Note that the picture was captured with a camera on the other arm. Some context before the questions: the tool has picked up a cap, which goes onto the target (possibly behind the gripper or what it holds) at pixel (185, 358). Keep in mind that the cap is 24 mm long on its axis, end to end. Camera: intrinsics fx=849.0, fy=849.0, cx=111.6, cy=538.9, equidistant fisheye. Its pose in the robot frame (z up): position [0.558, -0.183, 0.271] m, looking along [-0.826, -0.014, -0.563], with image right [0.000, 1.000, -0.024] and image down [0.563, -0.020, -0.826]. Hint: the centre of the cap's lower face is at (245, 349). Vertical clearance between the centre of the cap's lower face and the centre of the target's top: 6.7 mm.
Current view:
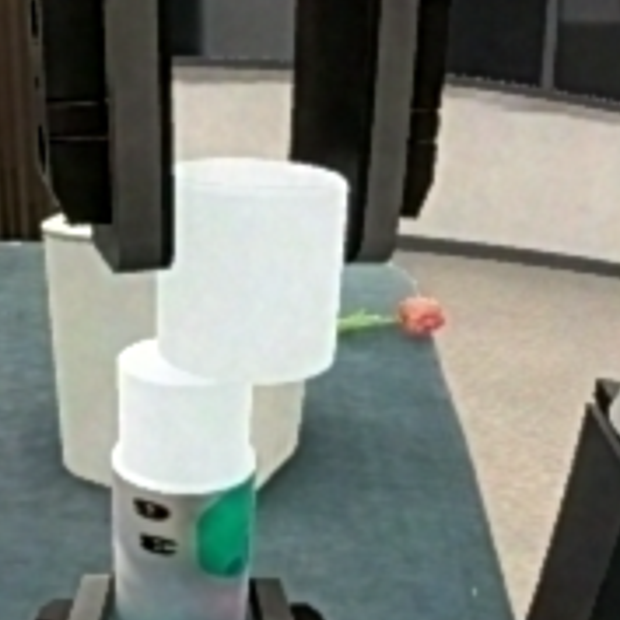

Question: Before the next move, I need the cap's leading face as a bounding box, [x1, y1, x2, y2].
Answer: [157, 320, 333, 385]

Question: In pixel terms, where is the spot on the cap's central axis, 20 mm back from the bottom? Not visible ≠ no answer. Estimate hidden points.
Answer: (251, 202)

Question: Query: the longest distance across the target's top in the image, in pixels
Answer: 135 px

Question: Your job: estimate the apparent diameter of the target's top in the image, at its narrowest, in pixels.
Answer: 50 px

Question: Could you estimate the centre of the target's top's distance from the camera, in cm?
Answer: 12.8 cm

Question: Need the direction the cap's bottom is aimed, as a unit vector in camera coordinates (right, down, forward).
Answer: [0.02, 0.83, 0.56]

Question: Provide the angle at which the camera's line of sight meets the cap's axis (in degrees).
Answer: 69°

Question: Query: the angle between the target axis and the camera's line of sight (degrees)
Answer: 68°

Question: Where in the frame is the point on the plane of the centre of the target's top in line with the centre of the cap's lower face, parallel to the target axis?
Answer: (243, 394)

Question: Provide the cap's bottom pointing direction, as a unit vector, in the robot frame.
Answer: [0.00, 0.00, -1.00]

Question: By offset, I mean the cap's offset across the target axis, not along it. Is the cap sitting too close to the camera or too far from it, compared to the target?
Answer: Too close

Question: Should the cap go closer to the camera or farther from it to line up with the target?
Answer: Farther

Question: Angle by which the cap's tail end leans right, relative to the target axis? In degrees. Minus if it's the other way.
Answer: 0

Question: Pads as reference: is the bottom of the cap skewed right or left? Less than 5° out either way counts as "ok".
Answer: ok

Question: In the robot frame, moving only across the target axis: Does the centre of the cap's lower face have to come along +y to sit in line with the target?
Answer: no

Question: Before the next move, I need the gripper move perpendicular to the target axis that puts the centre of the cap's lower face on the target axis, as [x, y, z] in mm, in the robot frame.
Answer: [-13.4, -6.9, 0.0]

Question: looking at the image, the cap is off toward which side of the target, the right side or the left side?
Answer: the right side

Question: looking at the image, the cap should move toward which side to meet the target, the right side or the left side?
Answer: the left side

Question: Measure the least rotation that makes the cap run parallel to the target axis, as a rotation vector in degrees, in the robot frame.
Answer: [0, 0, 0]
